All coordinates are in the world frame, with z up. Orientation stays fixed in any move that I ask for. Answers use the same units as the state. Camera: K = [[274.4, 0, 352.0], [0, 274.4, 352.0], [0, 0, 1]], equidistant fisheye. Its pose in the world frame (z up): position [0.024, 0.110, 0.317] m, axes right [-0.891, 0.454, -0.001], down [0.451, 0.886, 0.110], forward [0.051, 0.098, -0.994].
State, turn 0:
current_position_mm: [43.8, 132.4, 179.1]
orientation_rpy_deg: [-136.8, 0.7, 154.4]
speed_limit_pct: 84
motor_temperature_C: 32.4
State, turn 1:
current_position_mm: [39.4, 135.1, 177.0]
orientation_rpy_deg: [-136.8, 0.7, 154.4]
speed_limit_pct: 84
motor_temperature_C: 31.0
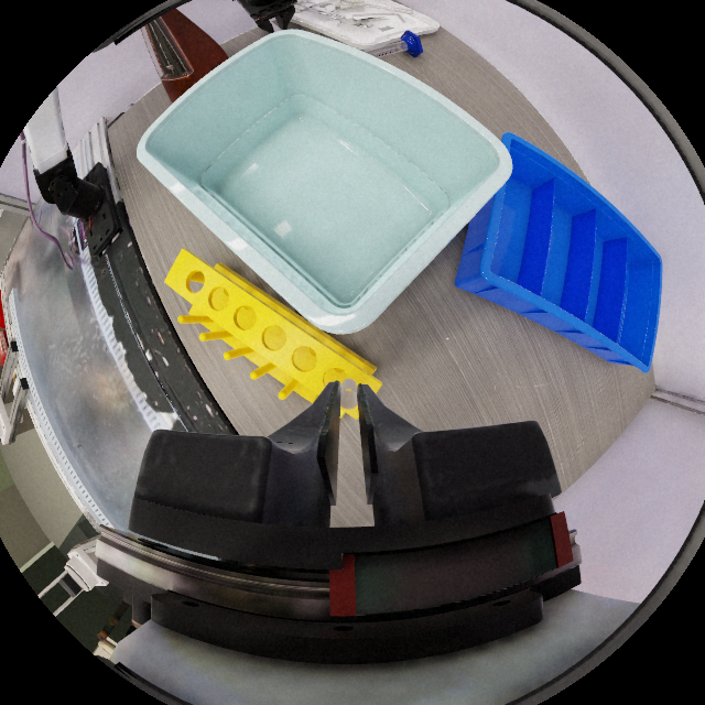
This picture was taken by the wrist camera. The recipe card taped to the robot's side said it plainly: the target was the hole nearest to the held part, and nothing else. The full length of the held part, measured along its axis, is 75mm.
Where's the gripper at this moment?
[39.4, 135.1, 177.0]
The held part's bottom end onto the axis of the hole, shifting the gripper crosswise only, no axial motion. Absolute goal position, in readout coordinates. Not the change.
[48.4, 128.5, 177.0]
